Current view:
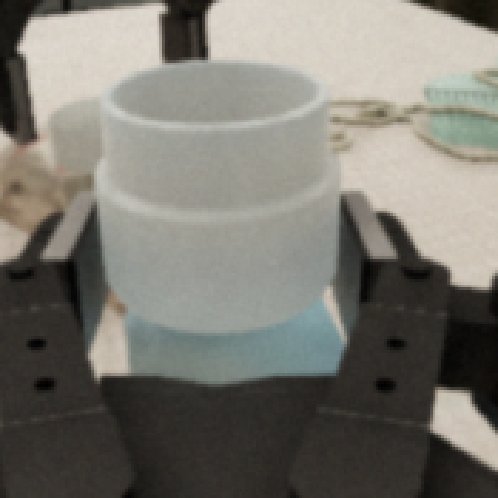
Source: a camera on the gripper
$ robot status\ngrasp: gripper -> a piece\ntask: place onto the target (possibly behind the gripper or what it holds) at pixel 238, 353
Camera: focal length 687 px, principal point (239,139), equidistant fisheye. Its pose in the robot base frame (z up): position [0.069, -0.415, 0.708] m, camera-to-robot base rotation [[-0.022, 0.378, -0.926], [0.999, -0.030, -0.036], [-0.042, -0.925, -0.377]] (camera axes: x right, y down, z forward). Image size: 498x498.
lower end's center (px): (221,267)
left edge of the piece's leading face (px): (108,270)
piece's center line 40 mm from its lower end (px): (214,92)
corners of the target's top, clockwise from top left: (124,308), (314,282), (377,404), (136,444)
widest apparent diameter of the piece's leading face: 227 px
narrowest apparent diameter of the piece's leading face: 121 px
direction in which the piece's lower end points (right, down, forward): [0.02, 0.93, 0.36]
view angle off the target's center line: 50 degrees
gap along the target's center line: 22 mm
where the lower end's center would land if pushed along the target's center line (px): (226,345)
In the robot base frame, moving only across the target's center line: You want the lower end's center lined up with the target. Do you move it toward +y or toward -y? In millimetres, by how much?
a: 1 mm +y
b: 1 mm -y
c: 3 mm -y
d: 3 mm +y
d
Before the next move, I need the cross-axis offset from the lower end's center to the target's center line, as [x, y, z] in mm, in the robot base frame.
[3.0, 2.8, 0.0]
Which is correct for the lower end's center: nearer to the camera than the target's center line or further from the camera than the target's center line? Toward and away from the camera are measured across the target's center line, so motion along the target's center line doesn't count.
further
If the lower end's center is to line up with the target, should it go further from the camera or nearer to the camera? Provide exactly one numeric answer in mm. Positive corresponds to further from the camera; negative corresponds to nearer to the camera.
-3
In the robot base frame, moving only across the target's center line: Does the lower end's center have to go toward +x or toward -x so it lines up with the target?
+x
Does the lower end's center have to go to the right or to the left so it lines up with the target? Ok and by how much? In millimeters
right, 3 mm
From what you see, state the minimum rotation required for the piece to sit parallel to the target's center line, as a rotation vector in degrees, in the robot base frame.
[1, 1, 0]
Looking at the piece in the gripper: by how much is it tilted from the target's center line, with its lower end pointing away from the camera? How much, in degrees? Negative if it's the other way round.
-1
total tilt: 1 degree
